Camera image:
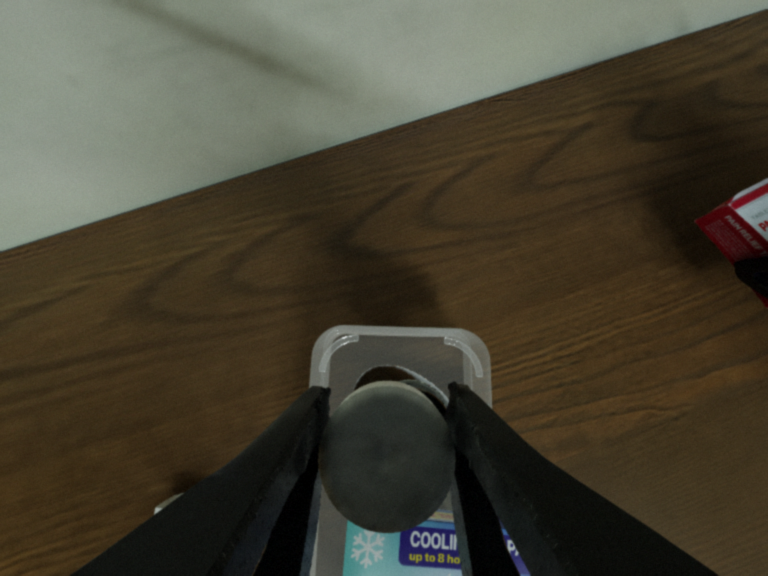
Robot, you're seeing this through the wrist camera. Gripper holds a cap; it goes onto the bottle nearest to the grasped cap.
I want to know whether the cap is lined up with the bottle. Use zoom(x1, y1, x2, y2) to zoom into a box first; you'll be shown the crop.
zoom(250, 320, 470, 540)
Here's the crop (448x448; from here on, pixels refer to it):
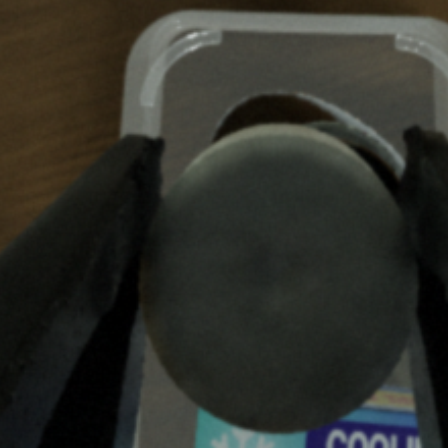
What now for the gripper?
Swing the cap's rear end 2.1° up in the image, pivoting on its leading end. Move the cap 7.9 mm right. Then push it straight on.
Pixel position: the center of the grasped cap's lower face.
(279, 248)
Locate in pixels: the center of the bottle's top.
(331, 224)
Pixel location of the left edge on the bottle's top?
(249, 224)
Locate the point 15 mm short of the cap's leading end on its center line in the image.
(278, 280)
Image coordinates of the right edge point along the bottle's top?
(414, 225)
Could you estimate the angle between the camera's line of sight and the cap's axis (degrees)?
12.2°
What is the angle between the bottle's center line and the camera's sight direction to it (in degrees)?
9.2°
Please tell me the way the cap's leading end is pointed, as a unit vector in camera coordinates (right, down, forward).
[0.01, 0.19, 0.98]
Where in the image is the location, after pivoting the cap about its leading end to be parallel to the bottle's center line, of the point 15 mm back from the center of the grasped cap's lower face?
(278, 275)
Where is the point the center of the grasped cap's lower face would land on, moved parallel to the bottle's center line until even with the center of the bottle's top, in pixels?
(279, 222)
